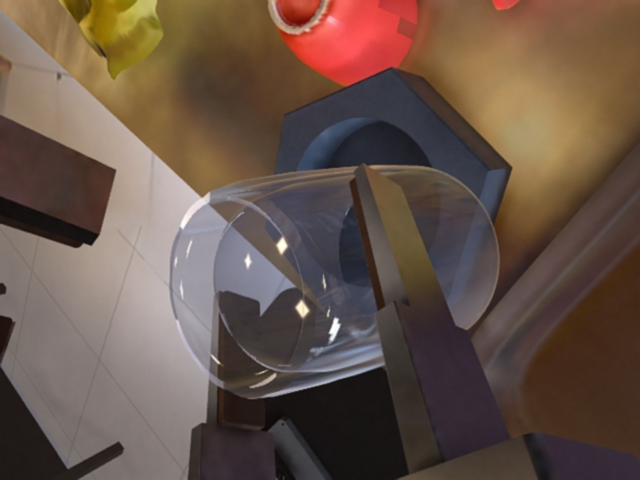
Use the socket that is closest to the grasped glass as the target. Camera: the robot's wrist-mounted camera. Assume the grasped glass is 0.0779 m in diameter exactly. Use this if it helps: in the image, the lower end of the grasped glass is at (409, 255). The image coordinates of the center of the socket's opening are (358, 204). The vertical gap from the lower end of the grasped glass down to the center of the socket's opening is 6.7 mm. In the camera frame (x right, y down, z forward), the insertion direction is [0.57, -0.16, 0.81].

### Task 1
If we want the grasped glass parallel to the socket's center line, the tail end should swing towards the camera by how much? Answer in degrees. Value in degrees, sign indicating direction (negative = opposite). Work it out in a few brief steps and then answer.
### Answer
Leading end at (409, 255)
50 mm back along its center line: (345, 269)
If it were straight, that would be at (350, 281)
The difference has a component of 1.2 px farther from the camera
At about 2.35 px/mm, that's 1.2 / 2.35 = 0.5 mm
Its tail end leans asin(0.5 / 50) = 1° that way, so its leading end points closer to the camera
Final answer: 1
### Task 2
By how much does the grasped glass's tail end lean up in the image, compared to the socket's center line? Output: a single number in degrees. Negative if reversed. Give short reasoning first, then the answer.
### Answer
Leading end at (409, 255)
50 mm back along its center line: (345, 269)
If it were straight, that would be at (350, 281)
The difference has a component of 13.4 px up in the image
At about 2.84 px/mm, that's 13.4 / 2.84 = 4.7 mm
Its tail end leans asin(4.7 / 50) = 5° that way, so its leading end points down in the image
Final answer: 5
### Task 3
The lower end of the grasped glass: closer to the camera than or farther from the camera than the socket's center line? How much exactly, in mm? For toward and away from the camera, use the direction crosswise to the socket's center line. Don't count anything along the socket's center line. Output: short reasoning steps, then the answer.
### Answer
Leading end at (409, 255), socket at (358, 204)
Gap along the axis ≈ 6.7 mm
Pushed straight in, it lands at (415, 253)
Its miss has a component of 40.5 px closer to the camera
Scale that way ≈ 1.92 px/mm
Offset = 40.5 / 1.92 = 21.1 mm
Final answer: closer, 21.1 mm
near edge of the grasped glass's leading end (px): (496, 234)
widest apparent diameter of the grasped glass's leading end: 178 px
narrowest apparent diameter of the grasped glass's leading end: 161 px
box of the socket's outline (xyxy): [292, 118, 440, 286]
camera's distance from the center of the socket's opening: 22.6 cm
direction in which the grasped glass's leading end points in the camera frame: [0.60, -0.07, 0.80]
